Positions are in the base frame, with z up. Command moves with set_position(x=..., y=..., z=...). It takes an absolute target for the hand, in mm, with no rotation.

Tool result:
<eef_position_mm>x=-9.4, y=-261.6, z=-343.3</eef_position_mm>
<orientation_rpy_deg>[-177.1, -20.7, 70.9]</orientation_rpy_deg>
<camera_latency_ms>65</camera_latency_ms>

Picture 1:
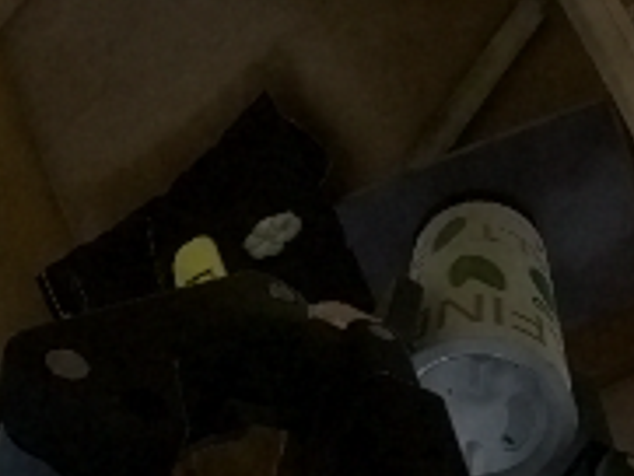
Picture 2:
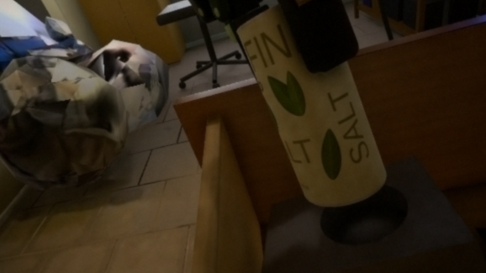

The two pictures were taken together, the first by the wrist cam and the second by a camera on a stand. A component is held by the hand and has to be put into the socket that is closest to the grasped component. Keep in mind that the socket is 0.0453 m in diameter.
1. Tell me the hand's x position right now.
-9.4
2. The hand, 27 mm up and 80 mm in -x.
set_position(x=-89.4, y=-261.6, z=-316.3)
